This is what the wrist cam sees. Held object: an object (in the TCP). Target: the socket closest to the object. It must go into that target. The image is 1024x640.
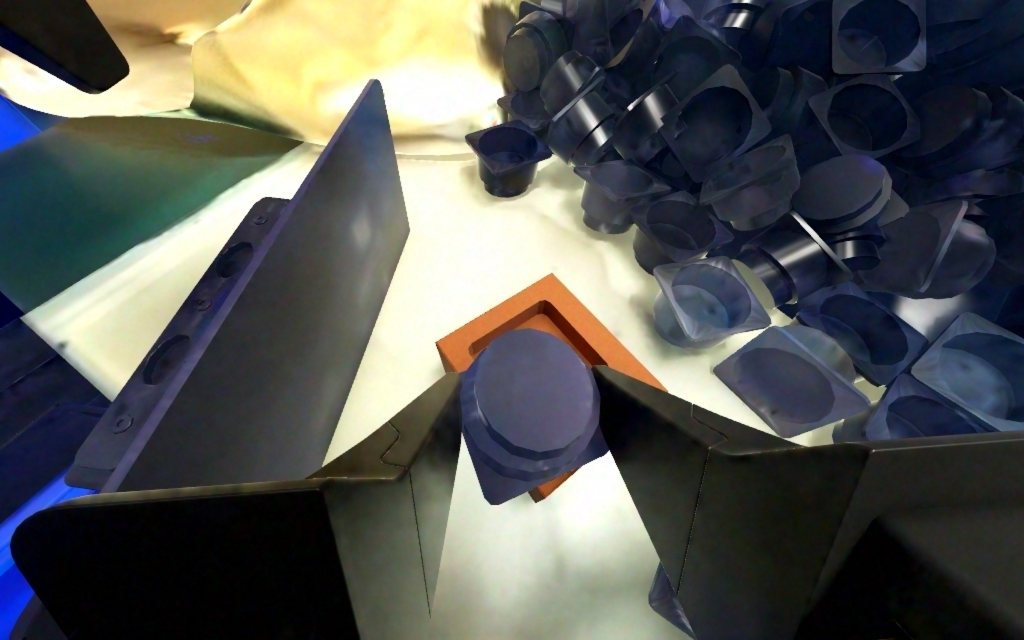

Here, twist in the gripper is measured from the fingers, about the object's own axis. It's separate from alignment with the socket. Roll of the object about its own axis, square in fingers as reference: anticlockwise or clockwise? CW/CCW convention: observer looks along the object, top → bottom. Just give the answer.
anticlockwise
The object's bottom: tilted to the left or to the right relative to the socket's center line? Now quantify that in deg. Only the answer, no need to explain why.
0°
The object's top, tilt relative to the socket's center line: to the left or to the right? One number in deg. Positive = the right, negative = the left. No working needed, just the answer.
0
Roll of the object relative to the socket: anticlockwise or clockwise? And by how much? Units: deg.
14° clockwise
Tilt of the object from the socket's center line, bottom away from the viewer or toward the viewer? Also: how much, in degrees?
1° toward
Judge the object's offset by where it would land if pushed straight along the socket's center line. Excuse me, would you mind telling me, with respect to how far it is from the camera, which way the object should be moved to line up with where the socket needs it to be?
Farther from the camera
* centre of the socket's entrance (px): (538, 358)
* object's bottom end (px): (525, 414)
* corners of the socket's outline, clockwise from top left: (464, 347), (545, 297), (613, 369), (529, 435)
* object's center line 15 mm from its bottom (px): (529, 400)
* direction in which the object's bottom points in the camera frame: [-0.04, 0.51, 0.86]
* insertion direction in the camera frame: [-0.04, 0.50, 0.86]
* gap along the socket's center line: 14.9 mm
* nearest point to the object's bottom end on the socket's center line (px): (542, 342)
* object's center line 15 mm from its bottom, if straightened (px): (529, 401)
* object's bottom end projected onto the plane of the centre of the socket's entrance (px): (522, 425)
